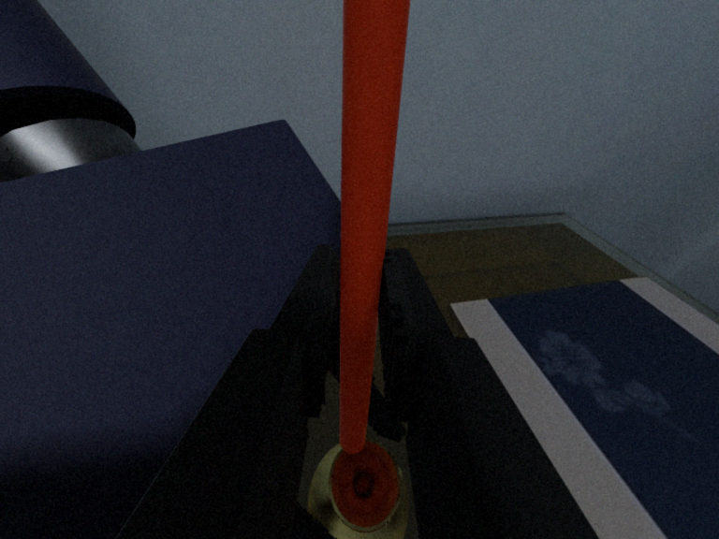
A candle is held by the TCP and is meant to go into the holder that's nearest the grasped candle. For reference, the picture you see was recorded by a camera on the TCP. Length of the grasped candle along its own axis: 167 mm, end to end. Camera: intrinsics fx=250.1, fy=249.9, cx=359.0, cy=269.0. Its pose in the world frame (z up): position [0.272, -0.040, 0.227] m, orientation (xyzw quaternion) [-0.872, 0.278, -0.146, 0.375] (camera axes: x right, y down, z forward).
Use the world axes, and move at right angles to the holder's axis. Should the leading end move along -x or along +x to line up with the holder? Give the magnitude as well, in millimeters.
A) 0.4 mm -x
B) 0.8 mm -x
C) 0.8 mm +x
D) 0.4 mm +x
B
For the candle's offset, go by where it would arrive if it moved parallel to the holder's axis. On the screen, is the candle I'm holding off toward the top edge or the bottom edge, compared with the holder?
top
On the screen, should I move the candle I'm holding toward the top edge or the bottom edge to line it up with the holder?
bottom
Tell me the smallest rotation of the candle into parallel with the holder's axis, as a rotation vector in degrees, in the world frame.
[9, -7, 0]
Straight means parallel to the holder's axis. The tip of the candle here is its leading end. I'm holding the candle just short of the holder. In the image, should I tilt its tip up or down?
Up
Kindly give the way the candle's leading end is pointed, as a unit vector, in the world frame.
[-0.11, -0.16, -0.98]
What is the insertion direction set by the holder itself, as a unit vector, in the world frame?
[0.00, 0.00, -1.00]
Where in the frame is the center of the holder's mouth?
(364, 479)
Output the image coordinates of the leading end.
(352, 439)
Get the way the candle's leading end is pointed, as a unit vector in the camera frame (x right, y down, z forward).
[-0.04, 0.85, 0.52]
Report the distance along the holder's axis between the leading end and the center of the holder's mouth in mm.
Unclear from nearly end-on: roughly 15 to 32 mm. A side view would help.
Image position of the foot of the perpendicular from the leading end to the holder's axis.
(368, 470)
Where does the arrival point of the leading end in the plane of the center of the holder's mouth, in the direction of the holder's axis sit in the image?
(351, 453)
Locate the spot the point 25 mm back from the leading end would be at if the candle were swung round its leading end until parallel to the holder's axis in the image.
(354, 421)
